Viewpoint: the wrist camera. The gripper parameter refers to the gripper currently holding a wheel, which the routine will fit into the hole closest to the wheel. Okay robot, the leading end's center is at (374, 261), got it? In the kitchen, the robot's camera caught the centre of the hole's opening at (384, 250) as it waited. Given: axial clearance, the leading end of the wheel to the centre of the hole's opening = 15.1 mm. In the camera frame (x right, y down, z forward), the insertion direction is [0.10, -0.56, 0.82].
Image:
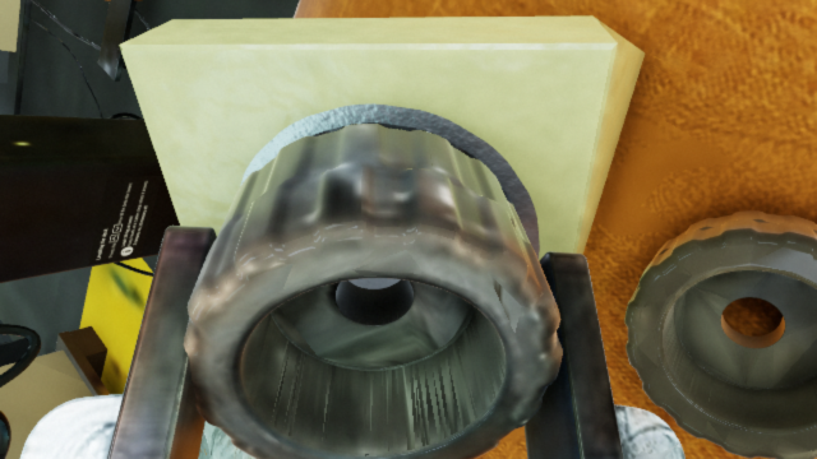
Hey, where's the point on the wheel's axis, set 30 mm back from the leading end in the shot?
(375, 379)

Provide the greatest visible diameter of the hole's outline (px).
272 px

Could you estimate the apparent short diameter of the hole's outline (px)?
217 px

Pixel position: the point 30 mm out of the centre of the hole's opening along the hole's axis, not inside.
(362, 344)

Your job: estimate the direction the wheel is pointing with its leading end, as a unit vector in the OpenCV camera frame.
[-0.06, -0.56, 0.83]

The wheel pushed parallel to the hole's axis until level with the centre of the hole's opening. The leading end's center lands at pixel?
(384, 220)

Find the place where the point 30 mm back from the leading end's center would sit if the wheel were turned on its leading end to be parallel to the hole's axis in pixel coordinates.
(345, 379)

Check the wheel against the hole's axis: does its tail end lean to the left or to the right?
right

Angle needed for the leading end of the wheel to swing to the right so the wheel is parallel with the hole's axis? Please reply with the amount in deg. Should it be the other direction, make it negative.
8.8

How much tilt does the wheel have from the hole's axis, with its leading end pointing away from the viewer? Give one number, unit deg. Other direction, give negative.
2.5

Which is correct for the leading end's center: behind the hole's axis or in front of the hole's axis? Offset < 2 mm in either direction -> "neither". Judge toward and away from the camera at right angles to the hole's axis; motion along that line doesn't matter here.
in front

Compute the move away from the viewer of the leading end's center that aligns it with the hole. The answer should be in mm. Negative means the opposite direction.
8.3

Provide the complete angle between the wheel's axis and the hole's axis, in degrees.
9.2°
